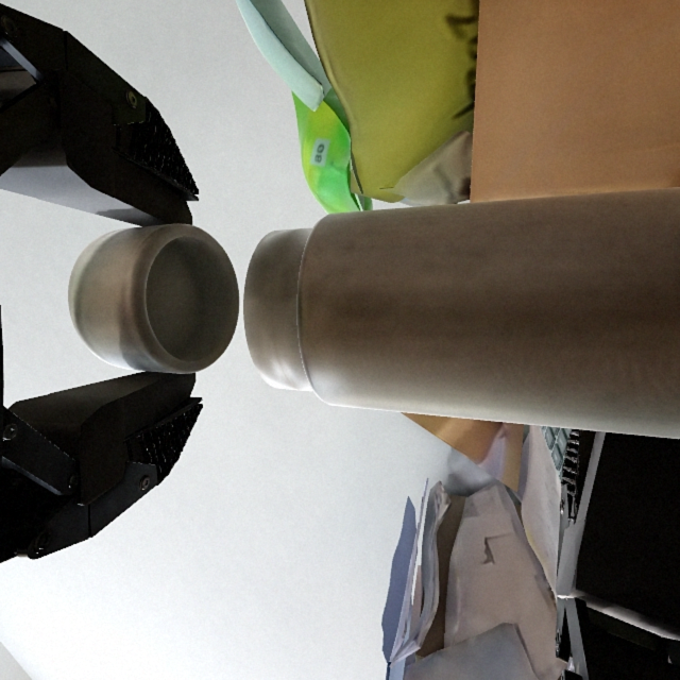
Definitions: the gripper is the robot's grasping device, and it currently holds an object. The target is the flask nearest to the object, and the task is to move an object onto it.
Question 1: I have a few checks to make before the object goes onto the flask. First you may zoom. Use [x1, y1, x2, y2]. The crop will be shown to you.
[50, 190, 340, 480]
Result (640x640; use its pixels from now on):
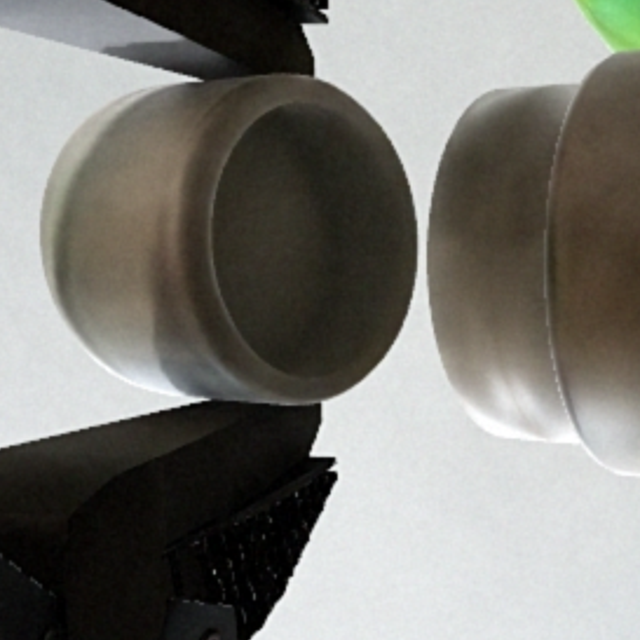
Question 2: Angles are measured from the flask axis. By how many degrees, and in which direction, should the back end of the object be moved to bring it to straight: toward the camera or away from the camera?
2°, toward the camera
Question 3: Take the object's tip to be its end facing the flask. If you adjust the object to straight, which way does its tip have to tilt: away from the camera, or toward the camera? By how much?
Away from the camera, 2 degrees
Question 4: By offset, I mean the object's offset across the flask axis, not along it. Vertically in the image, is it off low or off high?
High
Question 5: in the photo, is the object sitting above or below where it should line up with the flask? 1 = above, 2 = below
1
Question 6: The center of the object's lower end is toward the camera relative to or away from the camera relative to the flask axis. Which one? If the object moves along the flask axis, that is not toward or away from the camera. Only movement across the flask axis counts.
Away
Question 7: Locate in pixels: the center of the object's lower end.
(325, 242)
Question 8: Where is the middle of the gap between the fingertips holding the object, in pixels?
(322, 243)
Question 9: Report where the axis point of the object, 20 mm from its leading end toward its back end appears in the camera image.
(244, 242)
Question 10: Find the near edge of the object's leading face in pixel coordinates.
(187, 240)
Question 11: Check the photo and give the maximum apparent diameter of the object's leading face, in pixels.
328 px
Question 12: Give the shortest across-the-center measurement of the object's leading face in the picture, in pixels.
232 px
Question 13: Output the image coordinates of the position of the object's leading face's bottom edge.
(330, 402)
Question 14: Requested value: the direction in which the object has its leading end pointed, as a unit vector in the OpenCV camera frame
[0.94, 0.04, -0.35]
